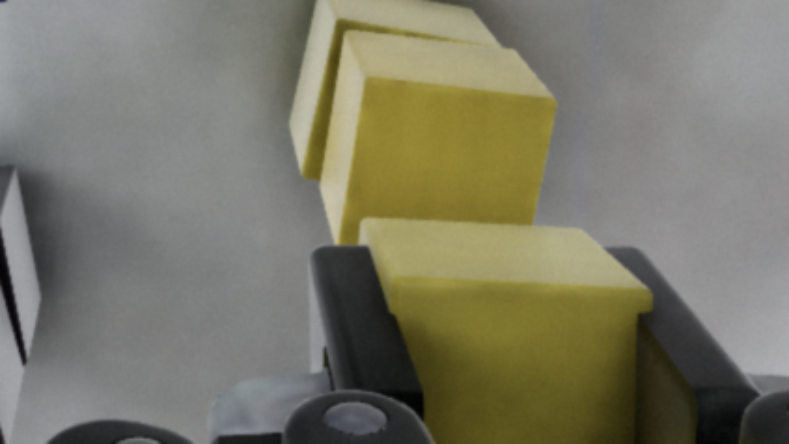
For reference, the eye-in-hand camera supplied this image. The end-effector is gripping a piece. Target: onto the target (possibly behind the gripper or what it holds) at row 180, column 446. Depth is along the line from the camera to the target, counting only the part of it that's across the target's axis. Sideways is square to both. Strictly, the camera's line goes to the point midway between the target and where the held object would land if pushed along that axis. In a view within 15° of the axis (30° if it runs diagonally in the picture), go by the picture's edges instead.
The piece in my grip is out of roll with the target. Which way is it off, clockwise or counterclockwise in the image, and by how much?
Counterclockwise, by 4°.
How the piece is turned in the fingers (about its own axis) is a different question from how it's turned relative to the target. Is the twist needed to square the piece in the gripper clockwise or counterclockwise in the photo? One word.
counterclockwise
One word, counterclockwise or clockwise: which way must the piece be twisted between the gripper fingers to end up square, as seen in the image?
counterclockwise
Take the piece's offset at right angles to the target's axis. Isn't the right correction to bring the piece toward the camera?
Yes
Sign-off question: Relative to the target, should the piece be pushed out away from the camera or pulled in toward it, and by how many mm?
In toward the camera, 5.9 mm
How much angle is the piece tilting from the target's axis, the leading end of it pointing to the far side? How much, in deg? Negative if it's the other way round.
+7
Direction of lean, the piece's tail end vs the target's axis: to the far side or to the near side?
Near side
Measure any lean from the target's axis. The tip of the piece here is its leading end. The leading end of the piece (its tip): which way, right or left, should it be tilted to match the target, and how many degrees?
Right, 4°
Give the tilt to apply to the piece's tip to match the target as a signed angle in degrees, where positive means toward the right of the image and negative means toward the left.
+4°
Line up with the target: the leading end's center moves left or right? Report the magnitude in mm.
Right, 5.7 mm
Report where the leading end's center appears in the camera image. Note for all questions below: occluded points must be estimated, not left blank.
[463, 328]
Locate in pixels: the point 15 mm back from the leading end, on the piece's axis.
[491, 373]
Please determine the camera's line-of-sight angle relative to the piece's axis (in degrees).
21°
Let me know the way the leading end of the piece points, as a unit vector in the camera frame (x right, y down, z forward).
[0.02, -0.12, 0.99]
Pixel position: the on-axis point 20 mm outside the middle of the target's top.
[475, 238]
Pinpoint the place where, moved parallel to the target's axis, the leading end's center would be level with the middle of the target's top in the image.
[423, 234]
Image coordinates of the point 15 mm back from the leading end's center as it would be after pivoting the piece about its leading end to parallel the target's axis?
[489, 392]
